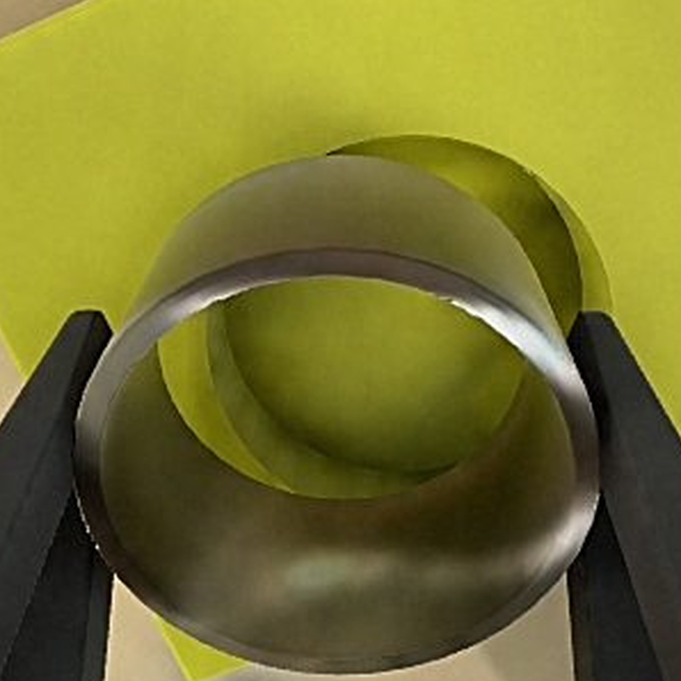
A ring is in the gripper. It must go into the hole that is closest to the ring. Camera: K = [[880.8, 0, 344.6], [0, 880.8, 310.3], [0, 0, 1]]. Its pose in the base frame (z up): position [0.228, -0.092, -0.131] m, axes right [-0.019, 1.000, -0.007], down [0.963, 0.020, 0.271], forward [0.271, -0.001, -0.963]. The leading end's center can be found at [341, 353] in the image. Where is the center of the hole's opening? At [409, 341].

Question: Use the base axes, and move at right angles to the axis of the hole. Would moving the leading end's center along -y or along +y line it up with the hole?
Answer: +y

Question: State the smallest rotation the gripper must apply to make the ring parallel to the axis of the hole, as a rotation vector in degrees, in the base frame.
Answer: [0, -11, 0]

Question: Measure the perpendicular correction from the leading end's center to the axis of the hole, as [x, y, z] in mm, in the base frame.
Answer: [0.4, 9.7, 0.0]

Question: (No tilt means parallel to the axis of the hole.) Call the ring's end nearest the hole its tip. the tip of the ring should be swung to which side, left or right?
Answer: left

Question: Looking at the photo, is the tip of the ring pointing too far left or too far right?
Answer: It's pointing too far right.

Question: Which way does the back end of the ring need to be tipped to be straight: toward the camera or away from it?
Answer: The back end needs to be tipped toward the camera.

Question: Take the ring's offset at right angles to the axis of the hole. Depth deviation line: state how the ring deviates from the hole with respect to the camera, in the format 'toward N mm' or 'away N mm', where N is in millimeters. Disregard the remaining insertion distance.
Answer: toward 1.5 mm

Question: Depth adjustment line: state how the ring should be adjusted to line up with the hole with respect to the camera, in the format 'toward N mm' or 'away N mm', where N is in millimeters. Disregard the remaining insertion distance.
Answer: away 1.5 mm

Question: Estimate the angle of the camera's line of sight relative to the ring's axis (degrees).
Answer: 30

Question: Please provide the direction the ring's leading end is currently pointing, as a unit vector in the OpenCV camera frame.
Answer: [0.02, -0.45, 0.89]

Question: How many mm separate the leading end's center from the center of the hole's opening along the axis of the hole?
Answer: 7.4 mm

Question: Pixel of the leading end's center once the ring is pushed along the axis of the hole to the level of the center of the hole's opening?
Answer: [342, 337]
